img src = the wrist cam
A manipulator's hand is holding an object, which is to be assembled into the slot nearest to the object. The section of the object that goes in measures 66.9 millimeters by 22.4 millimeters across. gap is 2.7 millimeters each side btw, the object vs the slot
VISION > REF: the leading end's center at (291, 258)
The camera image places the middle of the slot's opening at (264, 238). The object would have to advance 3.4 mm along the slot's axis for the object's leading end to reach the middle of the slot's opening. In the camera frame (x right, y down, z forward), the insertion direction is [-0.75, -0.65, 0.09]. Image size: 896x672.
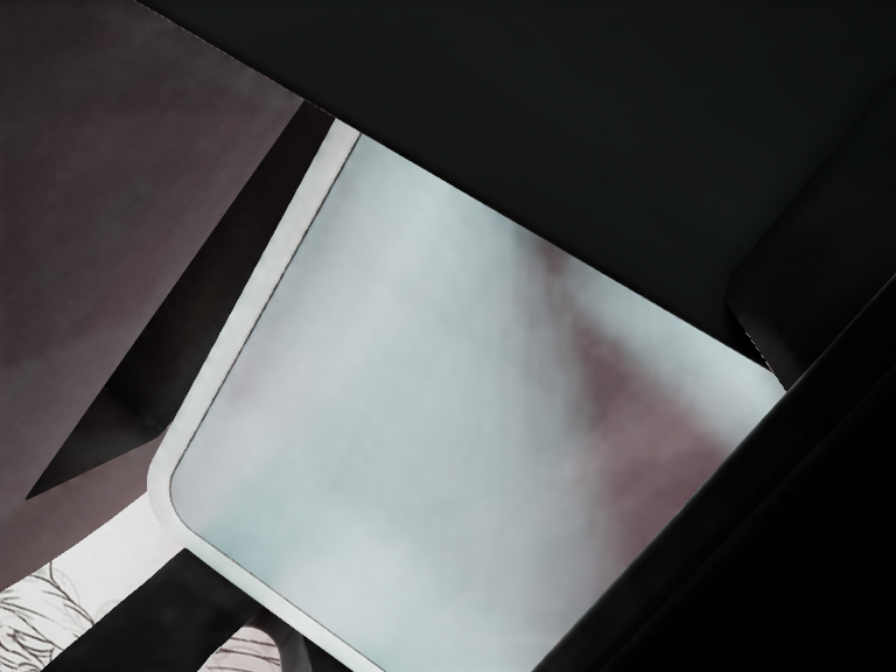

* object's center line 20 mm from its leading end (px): (435, 360)
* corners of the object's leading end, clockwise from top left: (388, 13), (453, 21), (227, 418), (134, 488)
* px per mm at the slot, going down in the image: 9.0
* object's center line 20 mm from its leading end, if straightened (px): (423, 374)
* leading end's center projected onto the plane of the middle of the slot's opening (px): (269, 239)

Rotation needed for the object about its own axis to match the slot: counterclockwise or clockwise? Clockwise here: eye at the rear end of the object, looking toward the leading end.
clockwise

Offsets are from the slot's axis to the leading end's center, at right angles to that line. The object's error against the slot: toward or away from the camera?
Away

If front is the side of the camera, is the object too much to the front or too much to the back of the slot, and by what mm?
Too much to the back, 1.6 mm.

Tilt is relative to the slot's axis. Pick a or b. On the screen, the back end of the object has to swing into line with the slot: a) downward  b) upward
a

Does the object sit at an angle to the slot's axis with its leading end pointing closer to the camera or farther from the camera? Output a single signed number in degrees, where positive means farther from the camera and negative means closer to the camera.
-1

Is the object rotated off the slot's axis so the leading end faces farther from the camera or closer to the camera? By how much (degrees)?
1 degree closer
